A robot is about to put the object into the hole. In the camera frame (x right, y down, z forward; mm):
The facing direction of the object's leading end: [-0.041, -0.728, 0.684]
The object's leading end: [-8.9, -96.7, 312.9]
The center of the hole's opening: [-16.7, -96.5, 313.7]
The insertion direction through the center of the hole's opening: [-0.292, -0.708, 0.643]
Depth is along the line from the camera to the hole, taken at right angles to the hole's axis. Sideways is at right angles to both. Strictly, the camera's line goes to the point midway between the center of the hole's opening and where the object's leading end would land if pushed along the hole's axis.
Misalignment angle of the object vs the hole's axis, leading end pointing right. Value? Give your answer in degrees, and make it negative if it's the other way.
13
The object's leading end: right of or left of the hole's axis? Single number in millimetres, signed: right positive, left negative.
7.0
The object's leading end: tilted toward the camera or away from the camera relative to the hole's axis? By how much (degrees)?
away, 7°
